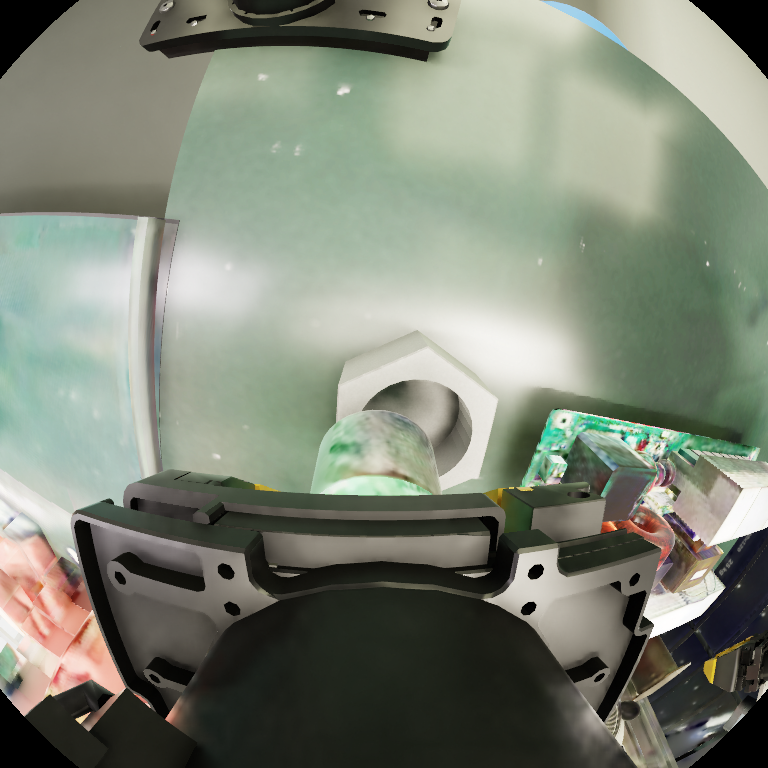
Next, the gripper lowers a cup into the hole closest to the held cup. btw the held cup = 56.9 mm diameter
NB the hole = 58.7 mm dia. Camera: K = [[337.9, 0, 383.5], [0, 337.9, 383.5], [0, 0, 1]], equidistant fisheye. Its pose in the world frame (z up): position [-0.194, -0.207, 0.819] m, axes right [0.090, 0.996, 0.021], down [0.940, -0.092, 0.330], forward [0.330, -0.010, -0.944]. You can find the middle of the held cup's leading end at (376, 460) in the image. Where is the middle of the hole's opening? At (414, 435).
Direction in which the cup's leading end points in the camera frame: [-0.02, -0.36, 0.93]
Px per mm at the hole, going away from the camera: 1.8
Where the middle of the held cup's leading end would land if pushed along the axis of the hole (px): (376, 454)
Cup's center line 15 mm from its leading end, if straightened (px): (376, 477)

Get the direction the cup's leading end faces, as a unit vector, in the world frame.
[-0.03, 0.01, -1.00]

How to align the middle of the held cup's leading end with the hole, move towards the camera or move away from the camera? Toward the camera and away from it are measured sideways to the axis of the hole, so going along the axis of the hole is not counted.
Towards

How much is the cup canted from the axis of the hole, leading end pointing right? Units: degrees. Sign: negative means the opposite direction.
0

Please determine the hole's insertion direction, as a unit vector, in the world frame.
[0.00, 0.00, -1.00]

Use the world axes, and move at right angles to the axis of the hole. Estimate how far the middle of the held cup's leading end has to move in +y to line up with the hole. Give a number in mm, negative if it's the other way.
20.2
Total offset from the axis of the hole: 22.1 mm
